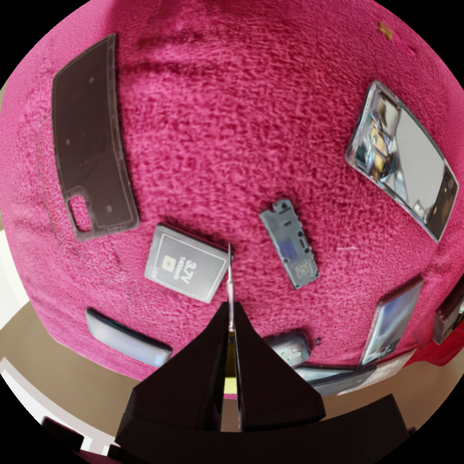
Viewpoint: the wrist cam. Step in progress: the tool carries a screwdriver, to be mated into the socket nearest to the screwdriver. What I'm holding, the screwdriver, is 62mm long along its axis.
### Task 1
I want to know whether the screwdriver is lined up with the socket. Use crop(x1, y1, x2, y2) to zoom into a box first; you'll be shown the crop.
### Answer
crop(180, 280, 280, 380)
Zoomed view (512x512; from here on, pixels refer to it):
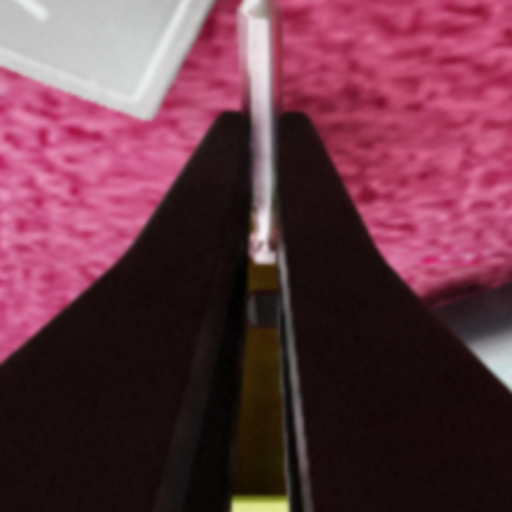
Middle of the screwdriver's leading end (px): (266, 254)
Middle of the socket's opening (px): (265, 308)
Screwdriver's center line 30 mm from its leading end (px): (260, 79)
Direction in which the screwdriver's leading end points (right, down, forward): [0.02, 0.93, 0.36]
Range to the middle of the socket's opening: 13.0 cm
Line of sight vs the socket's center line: 36 deg
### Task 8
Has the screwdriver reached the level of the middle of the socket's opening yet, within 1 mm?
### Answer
No
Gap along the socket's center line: 8.6 mm
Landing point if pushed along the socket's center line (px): (267, 293)
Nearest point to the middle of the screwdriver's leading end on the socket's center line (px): (263, 269)
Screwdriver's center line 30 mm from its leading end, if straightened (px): (259, 78)
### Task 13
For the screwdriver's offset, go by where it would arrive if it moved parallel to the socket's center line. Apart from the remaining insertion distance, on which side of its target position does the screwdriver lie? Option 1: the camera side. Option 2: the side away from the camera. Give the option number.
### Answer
2
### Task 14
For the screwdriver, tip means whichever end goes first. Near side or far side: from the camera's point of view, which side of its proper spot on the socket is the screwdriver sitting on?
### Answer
Far side
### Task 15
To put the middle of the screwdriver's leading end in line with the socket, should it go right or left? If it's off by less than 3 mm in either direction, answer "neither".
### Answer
neither
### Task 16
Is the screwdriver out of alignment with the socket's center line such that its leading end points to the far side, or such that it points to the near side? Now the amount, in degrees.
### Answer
0 deg
